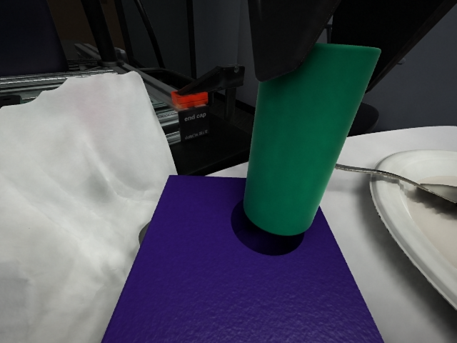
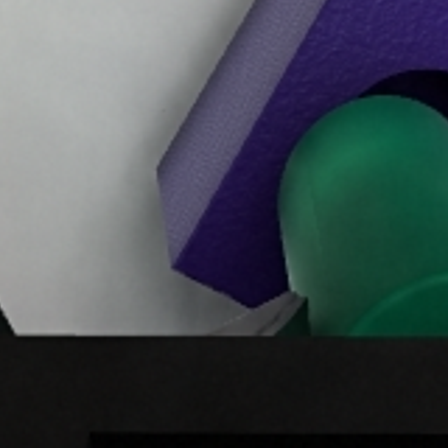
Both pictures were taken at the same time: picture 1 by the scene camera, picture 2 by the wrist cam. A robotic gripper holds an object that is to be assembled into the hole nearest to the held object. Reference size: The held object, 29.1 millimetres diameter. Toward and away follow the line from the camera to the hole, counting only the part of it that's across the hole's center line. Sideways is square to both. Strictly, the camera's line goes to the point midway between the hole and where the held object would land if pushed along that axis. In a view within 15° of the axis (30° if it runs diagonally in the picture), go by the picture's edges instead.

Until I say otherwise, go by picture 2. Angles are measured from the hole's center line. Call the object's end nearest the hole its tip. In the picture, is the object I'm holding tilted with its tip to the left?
No

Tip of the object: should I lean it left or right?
Left.

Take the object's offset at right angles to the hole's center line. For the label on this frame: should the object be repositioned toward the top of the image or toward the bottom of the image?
Top

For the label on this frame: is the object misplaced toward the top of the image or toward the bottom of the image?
Bottom

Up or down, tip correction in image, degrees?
Down 4°

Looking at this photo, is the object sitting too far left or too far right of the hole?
It's sitting too far left.
